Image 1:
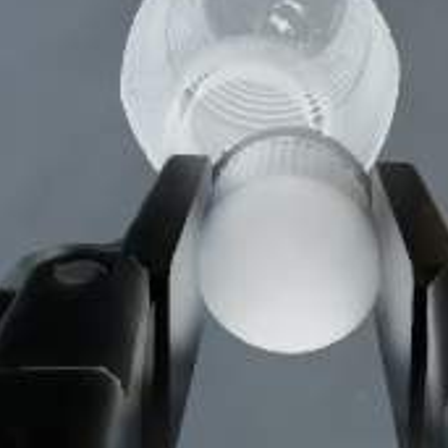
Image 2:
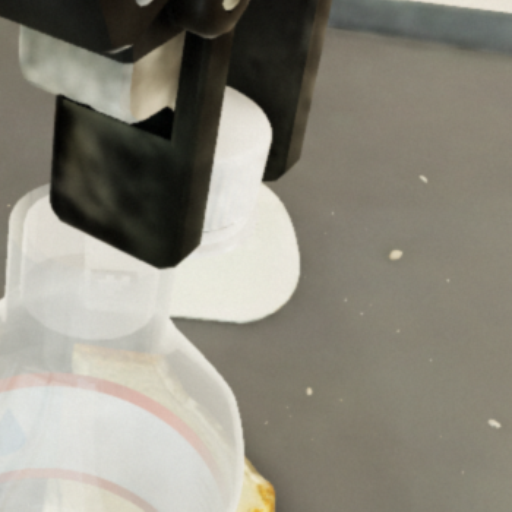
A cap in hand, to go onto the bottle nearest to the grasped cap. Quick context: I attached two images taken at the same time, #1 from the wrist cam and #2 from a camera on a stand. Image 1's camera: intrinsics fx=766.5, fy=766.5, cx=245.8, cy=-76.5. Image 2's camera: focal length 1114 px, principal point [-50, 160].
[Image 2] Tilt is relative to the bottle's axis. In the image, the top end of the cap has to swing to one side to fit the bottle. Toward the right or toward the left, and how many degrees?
Toward the left, 2°
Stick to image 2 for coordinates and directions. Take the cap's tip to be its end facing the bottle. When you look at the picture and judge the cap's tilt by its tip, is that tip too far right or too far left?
The tip is too far left.
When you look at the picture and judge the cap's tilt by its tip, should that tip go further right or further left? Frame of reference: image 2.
The tip should go further right.
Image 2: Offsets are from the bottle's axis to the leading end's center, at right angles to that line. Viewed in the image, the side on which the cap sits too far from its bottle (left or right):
Right
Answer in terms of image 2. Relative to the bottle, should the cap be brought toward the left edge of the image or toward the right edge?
It should be brought toward the left edge.
